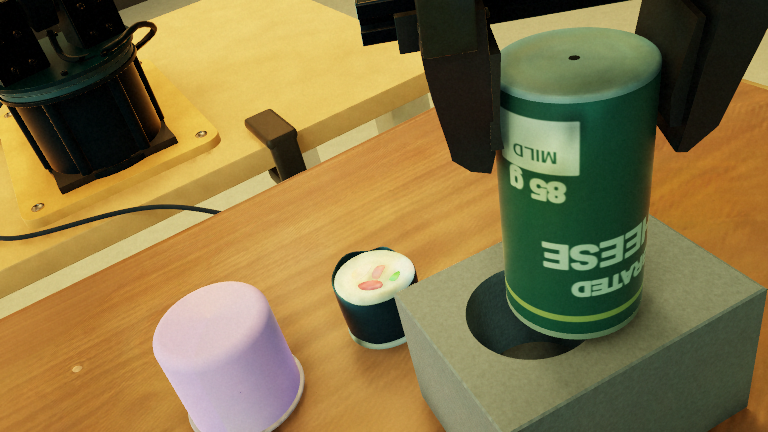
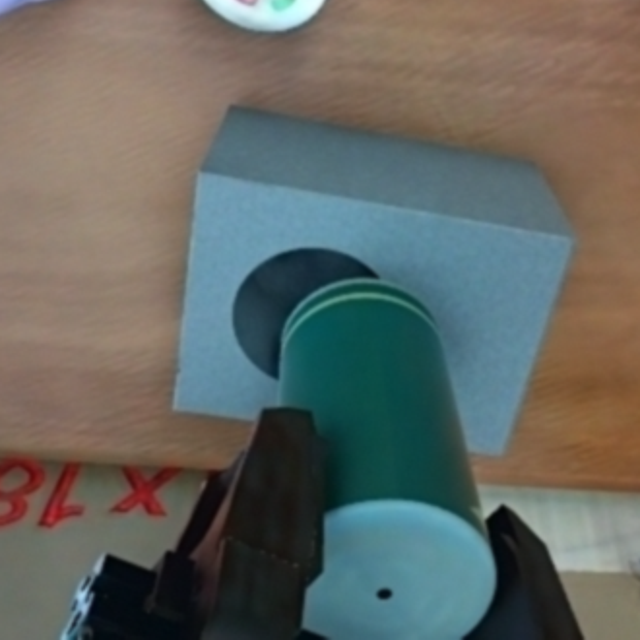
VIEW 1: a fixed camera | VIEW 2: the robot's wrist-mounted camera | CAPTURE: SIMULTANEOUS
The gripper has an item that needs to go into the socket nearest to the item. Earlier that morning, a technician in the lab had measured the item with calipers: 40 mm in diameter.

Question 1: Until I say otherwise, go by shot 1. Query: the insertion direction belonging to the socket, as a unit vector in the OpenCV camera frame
[0.21, 0.79, 0.58]

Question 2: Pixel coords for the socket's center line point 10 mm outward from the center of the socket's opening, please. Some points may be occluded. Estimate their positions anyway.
(528, 285)

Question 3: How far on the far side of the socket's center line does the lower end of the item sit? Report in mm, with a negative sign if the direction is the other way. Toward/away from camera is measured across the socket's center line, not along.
3.7

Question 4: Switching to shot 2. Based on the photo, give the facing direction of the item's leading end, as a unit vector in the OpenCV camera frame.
[-0.07, -0.49, 0.87]

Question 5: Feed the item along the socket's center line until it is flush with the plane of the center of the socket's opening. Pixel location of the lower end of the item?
(361, 341)

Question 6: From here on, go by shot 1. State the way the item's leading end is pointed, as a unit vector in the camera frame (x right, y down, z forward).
[0.16, 0.80, 0.58]

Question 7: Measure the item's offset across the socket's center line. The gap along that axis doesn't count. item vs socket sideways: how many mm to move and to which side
12.8 mm, left

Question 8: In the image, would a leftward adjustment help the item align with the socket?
Yes

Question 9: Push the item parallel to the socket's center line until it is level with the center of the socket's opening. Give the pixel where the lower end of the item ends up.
(572, 297)

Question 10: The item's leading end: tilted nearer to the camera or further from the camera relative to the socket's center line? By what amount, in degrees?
Nearer, 1°

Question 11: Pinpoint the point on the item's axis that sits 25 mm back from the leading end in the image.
(572, 228)

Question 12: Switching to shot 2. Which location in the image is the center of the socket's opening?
(314, 321)

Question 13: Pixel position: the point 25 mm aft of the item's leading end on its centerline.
(366, 407)

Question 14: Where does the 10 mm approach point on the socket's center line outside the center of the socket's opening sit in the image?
(312, 342)

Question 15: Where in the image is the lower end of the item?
(361, 346)

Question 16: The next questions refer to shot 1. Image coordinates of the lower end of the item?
(572, 292)

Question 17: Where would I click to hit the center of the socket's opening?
(530, 308)
